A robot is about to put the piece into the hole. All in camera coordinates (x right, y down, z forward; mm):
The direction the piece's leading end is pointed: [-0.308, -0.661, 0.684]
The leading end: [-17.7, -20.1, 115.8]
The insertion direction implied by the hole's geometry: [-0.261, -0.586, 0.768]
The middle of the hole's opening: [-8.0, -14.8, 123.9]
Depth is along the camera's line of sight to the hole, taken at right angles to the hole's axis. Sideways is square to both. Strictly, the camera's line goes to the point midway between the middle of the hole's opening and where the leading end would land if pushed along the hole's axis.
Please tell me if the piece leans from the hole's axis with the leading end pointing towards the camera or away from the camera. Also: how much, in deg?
7 degrees towards
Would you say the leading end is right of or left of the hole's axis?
Left
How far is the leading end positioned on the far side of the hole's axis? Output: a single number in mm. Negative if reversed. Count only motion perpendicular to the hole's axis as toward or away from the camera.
-11.4
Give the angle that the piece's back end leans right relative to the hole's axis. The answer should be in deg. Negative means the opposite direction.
1
